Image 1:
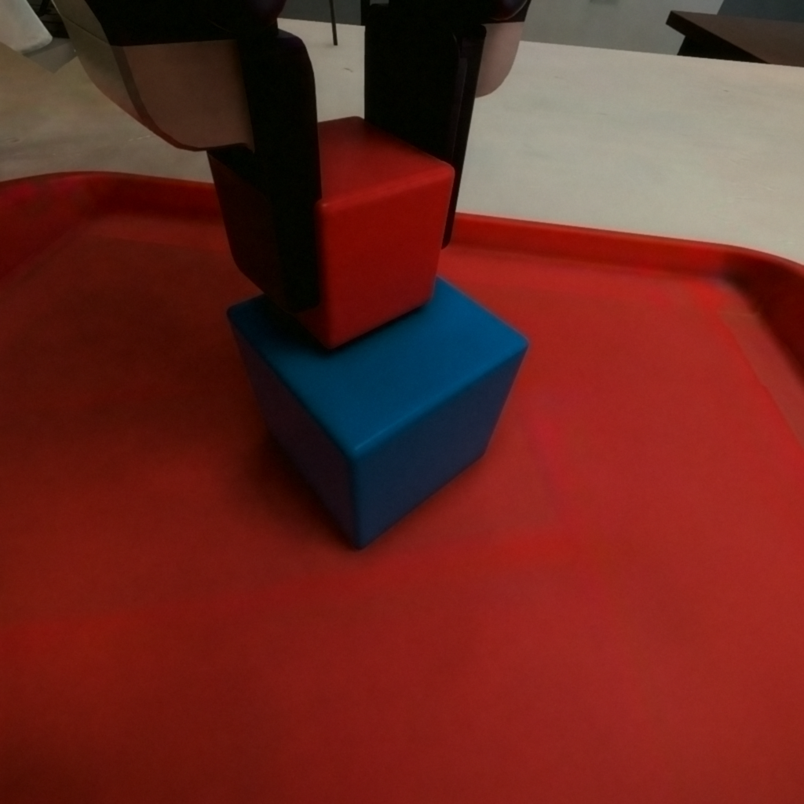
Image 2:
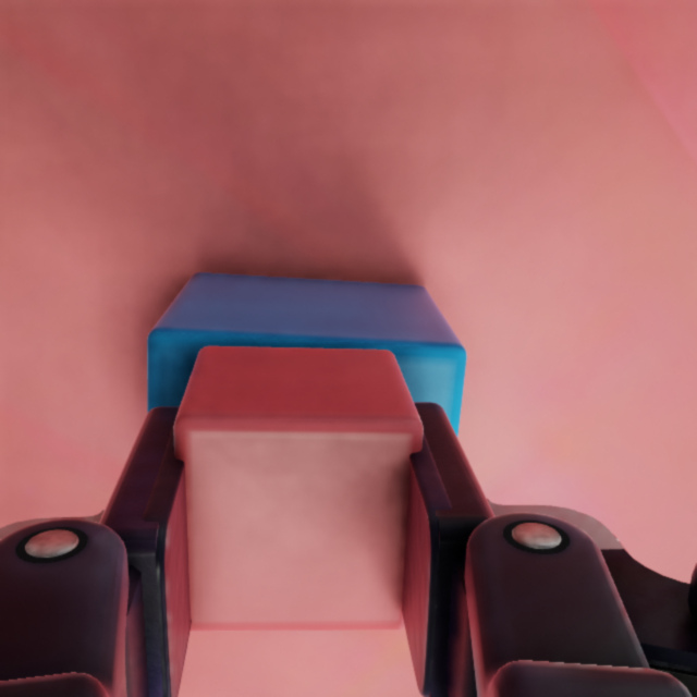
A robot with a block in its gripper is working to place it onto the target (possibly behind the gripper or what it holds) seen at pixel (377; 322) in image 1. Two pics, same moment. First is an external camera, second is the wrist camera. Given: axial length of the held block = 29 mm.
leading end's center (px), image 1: (344, 291)
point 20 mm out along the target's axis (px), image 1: (378, 238)
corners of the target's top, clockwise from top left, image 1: (221, 305), (392, 240), (533, 339), (351, 457)
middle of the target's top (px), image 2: (301, 488)
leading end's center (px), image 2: (295, 435)
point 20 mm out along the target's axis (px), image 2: (299, 553)
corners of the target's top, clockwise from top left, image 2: (145, 331), (469, 348), (437, 626), (146, 617)
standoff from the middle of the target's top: 3 mm
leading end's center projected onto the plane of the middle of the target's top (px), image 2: (295, 428)
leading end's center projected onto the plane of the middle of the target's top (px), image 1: (345, 301)
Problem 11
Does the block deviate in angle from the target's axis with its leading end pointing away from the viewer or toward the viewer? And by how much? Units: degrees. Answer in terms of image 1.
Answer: 0°
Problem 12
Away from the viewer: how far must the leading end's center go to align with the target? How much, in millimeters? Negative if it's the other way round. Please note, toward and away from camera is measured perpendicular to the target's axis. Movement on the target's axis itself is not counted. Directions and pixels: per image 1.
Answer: -8
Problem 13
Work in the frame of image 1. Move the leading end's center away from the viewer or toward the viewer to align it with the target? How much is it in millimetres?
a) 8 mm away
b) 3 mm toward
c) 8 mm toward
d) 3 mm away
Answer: c
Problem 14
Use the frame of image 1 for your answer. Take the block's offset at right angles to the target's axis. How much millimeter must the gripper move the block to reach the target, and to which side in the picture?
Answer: 7 mm to the right
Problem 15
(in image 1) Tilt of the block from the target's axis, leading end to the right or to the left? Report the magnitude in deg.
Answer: left, 2°
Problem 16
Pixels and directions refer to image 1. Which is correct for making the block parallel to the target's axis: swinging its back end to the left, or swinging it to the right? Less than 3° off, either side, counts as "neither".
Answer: neither
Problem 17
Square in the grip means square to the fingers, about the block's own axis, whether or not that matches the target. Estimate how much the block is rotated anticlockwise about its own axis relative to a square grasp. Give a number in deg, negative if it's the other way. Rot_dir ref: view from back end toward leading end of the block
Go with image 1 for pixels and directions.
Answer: -1
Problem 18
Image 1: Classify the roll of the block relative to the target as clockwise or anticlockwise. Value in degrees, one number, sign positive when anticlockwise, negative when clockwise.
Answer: 1
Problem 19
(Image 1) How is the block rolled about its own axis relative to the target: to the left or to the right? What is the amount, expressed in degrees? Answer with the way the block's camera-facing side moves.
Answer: right, 1°
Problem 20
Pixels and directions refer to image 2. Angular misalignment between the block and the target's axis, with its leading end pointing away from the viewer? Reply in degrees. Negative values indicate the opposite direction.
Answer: -1
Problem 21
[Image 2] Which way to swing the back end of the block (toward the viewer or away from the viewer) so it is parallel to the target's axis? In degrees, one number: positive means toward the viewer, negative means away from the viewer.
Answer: 1
